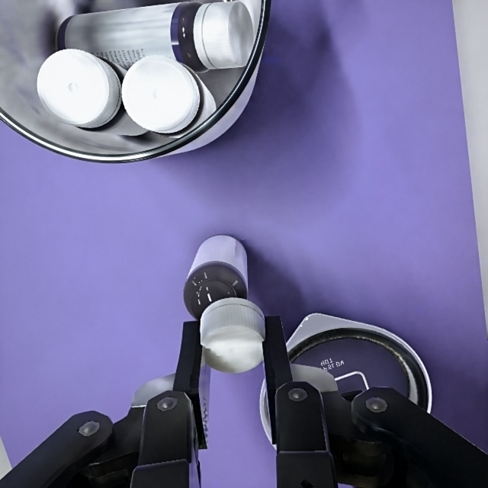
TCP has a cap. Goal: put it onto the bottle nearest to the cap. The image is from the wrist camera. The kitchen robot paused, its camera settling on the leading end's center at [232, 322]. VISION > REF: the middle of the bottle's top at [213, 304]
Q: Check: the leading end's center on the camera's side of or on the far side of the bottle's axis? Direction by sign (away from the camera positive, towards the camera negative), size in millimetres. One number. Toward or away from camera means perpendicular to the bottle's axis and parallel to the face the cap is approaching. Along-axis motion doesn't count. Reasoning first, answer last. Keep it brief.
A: Leading end at [232, 322], bottle at [213, 304]
Gap along the axis ≈ 6.9 mm
Pushed straight on, it lands at [233, 314]
Its miss has a component of 8.3 px away from the camera
Scale that way ≈ 2.7 px/mm
Offset = 8.3 / 2.7 = 3.1 mm
=> 3.1
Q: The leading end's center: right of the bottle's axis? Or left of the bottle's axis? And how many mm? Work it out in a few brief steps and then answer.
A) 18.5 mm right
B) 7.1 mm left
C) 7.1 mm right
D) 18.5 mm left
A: Leading end at [232, 322], bottle at [213, 304]
Gap along the axis ≈ 6.9 mm
Pushed straight on, it lands at [233, 314]
Its miss has a component of 20.1 px right
Scale that way ≈ 2.85 px/mm
Offset = 20.1 / 2.85 = 7.1 mm
=> C
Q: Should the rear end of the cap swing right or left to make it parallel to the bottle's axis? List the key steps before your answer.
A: Leading end at [232, 322]
10 mm back along its center line: [233, 343]
If it were straight, that would be at [232, 333]
The difference has a component of 2.3 px right
At about 3.14 px/mm, that's 2.3 / 3.14 = 0.7 mm
Its rear end leans asin(0.7 / 10) = 4° that way, so its leading end points left
=> Left
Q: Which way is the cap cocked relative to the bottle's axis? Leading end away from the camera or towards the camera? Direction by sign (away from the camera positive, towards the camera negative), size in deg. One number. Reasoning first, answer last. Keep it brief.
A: Leading end at [232, 322]
10 mm back along its center line: [233, 343]
If it were straight, that would be at [232, 333]
The difference has a component of 10.0 px away from the camera
At about 2.94 px/mm, that's 10.0 / 2.94 = 3.4 mm
Its rear end leans asin(3.4 / 10) = 20° that way, so its leading end points towards the camera
=> -20
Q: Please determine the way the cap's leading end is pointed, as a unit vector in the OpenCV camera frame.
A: [-0.04, -0.54, 0.84]
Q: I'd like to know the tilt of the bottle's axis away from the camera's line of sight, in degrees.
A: 20
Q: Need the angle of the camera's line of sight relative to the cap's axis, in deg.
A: 42
